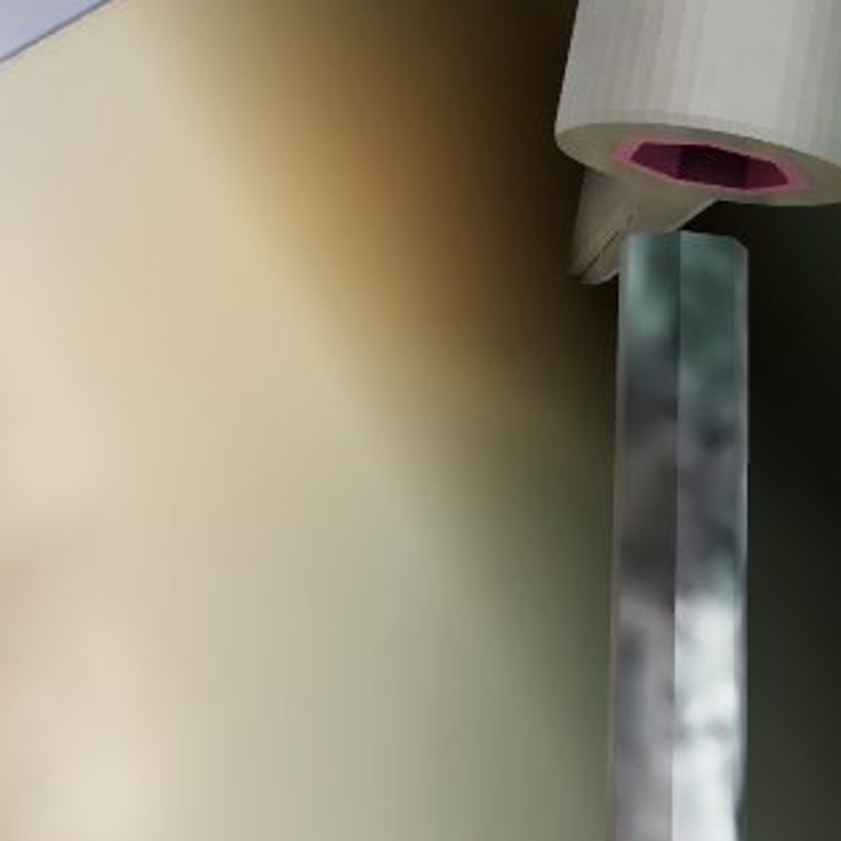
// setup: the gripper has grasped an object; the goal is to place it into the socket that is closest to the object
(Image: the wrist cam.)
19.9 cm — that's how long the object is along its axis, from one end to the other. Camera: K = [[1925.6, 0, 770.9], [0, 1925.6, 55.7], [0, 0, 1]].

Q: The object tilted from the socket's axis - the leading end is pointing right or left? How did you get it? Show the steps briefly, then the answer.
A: Leading end at (684, 242)
20 mm back along its center line: (676, 662)
If it were straight, that would be at (614, 657)
The difference has a component of 61.8 px right
At about 21.25 px/mm, that's 61.8 / 21.25 = 2.9 mm
Its rear end leans asin(2.9 / 20) = 8° that way, so its leading end points left
Final answer: Left
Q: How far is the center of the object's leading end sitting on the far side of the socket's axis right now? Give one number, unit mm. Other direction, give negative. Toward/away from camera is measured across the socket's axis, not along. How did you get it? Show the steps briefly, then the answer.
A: Leading end at (684, 242), socket at (708, 166)
Gap along the axis ≈ 5.0 mm
Pushed straight in, it lands at (700, 146)
Its miss has a component of 18.6 px toward the camera
Scale that way ≈ 4.32 px/mm
Offset = 18.6 / 4.32 = 4.3 mm
Final answer: -4.3
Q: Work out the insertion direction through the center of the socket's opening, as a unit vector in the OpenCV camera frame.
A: [0.15, -0.95, 0.28]
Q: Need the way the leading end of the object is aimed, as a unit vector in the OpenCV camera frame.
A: [0.01, -0.96, 0.27]
